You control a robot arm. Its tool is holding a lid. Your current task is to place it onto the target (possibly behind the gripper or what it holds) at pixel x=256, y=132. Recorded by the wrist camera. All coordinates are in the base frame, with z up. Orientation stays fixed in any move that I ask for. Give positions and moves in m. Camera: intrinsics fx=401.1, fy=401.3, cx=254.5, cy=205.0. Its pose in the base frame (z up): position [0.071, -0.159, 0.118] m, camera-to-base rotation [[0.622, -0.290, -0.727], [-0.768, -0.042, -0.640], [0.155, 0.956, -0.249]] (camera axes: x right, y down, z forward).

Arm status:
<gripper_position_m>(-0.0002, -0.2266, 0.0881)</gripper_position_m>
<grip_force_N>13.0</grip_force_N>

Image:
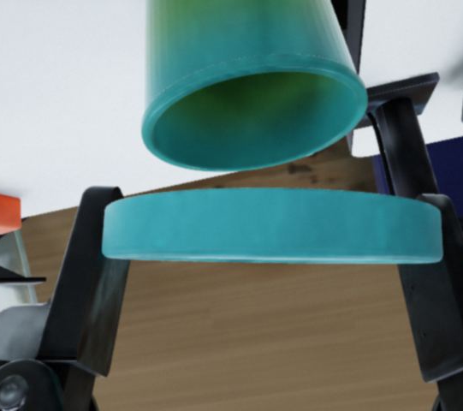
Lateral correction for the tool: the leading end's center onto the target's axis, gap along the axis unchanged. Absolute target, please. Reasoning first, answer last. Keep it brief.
Now at (-0.0002, -0.2266, 0.0881)
Move by (-0.0144, -0.0139, 0.0000)
x: -0.0002 - 0.0144 = -0.0146
y: -0.2266 - 0.0139 = -0.2405
z: 0.0881 + 0.0000 = 0.0881
Final answer: (-0.0146, -0.2405, 0.0881)
